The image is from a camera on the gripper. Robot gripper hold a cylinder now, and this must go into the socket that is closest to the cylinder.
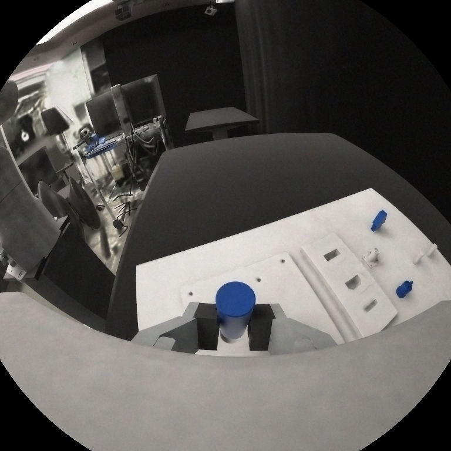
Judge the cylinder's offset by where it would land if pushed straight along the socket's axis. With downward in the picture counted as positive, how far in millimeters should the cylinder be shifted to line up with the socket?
-2.5 mm

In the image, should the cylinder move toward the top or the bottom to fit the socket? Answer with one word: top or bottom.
top

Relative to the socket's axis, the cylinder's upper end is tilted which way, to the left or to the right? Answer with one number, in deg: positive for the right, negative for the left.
+6

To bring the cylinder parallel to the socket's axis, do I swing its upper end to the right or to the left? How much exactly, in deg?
left, 6°
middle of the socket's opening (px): (231, 333)
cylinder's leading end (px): (232, 327)
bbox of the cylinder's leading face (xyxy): [220, 316, 245, 339]
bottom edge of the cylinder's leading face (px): (233, 339)
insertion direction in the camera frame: [0.12, 0.72, 0.68]
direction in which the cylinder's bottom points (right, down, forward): [0.01, 0.72, 0.69]
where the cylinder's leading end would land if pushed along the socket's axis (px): (235, 336)
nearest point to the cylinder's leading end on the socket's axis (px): (227, 324)
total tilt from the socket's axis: 6°
